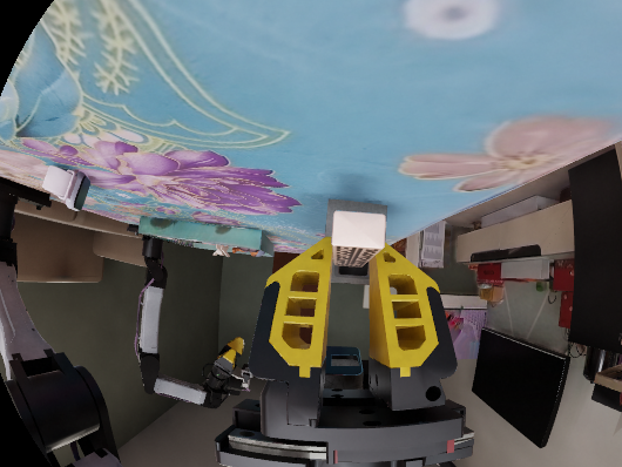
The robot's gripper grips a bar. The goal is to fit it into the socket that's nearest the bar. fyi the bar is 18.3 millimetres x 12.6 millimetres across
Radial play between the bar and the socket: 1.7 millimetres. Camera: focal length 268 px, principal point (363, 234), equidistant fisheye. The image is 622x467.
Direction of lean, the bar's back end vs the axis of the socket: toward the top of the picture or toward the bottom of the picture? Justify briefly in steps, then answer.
Leading end at (348, 256)
50 mm back along its center line: (353, 243)
If it were straight, that would be at (349, 250)
The difference has a component of 6.9 px toward the top of the picture
At about 2.22 px/mm, that's 6.9 / 2.22 = 3.1 mm
Its back end leans asin(3.1 / 50) = 4° that way, so its leading end points toward the bottom of the picture
Answer: Up
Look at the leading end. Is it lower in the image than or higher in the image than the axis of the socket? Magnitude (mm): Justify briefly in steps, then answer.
Leading end at (348, 256), socket at (355, 263)
Gap along the axis ≈ 5.2 mm
Pushed straight in, it lands at (348, 257)
Its miss has a component of 6.2 px toward the top of the picture
Scale that way ≈ 1.53 px/mm
Offset = 6.2 / 1.53 = 4.1 mm
Answer: 4.1 mm higher
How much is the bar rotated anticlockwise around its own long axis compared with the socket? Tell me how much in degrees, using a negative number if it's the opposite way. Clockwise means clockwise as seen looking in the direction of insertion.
1
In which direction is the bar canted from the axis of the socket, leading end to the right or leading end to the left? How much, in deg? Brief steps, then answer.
Leading end at (348, 256)
50 mm back along its center line: (353, 243)
If it were straight, that would be at (349, 250)
The difference has a component of 3.6 px to the right
At about 2.23 px/mm, that's 3.6 / 2.23 = 1.6 mm
Its back end leans asin(1.6 / 50) = 2° that way, so its leading end points to the left
Answer: 2° left
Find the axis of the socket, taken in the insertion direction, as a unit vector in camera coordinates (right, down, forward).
[-0.06, 0.14, 0.99]
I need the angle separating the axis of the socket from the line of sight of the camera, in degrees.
3
